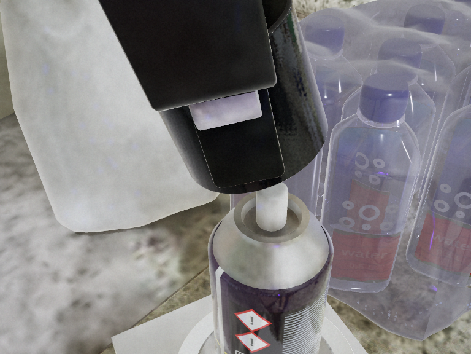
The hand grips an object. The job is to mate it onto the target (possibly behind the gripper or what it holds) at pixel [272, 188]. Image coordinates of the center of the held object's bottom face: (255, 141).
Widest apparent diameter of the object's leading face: 147 px
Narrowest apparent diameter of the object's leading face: 87 px
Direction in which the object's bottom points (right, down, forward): [0.32, 0.71, 0.63]
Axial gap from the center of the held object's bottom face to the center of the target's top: 20.2 mm
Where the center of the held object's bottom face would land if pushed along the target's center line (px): (255, 183)
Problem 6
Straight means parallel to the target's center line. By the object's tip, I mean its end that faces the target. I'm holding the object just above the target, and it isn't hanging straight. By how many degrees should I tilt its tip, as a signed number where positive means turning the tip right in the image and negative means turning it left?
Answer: -18°
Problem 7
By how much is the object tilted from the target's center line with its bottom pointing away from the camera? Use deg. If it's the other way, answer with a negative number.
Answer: +2
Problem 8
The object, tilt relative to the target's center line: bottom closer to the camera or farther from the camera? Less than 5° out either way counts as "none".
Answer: none
